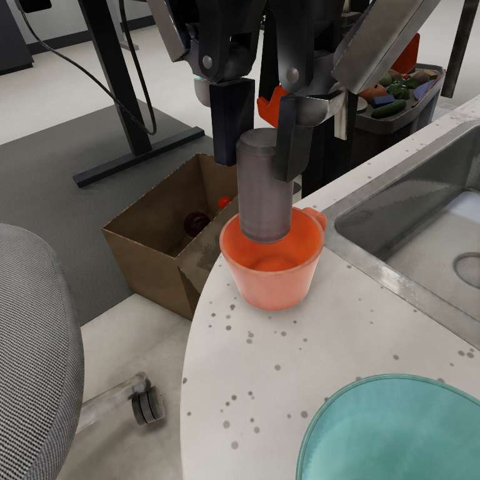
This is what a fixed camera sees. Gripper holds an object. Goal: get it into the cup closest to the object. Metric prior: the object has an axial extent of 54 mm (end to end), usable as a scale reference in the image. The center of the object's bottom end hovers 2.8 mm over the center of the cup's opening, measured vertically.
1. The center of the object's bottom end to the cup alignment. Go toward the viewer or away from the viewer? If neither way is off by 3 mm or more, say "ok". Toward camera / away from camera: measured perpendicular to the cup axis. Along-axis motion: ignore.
ok

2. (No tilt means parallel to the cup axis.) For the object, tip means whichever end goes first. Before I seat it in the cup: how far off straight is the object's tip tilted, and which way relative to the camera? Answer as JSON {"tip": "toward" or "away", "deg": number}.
{"tip": "toward", "deg": 5}

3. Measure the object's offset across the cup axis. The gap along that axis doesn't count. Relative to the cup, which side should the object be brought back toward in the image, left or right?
Right

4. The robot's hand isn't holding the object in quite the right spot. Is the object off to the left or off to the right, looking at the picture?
It's off to the left.

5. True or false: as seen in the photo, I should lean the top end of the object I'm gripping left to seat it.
True

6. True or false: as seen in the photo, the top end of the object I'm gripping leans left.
False

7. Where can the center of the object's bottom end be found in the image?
(265, 231)

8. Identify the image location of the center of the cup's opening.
(270, 235)

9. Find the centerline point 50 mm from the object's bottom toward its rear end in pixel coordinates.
(265, 144)

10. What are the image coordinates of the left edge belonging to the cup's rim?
(223, 237)

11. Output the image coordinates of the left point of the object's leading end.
(242, 231)

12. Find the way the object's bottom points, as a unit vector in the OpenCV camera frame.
[0.04, 0.79, 0.62]

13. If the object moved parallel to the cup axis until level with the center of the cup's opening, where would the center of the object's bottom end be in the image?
(265, 234)

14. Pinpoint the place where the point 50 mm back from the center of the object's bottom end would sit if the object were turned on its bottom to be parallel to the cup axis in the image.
(259, 149)

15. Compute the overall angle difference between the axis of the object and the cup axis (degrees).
6 deg
